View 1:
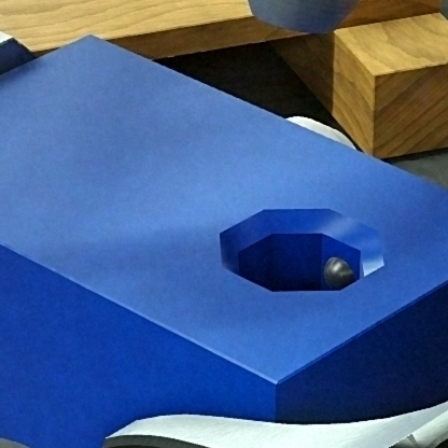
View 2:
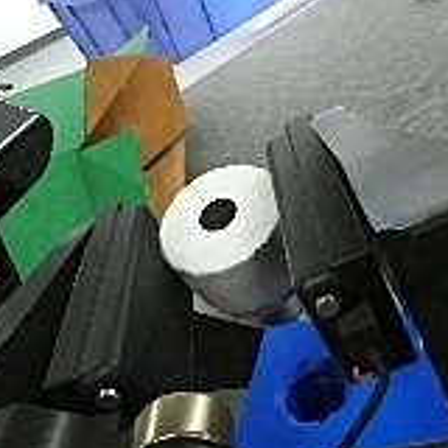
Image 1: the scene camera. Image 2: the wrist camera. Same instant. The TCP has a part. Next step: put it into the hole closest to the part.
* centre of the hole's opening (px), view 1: [301, 249]
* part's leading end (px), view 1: [293, 22]
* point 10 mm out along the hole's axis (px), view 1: [302, 185]
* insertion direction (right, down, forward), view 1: [0.00, 0.83, 0.56]
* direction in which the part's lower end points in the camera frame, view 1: [-0.19, 0.92, 0.34]
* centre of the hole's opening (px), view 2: [312, 390]
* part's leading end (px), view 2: [283, 305]
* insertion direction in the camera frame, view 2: [0.30, 0.77, 0.56]
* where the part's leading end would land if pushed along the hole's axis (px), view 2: [321, 391]
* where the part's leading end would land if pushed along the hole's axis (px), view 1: [290, 241]
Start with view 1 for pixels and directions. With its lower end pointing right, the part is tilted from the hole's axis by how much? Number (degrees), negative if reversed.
-10
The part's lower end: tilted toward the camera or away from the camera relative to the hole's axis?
toward
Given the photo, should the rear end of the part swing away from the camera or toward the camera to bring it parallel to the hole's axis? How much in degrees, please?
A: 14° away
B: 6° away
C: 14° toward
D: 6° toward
C
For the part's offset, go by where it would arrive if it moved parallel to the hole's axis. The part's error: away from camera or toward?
Away from the camera.
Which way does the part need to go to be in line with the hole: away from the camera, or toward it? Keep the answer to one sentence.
It needs to go toward the camera.
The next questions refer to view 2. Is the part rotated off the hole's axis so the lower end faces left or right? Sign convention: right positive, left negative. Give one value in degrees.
7
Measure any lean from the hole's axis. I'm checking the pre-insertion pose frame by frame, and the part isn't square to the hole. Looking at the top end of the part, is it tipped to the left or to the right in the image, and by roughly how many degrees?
To the left, about 7°
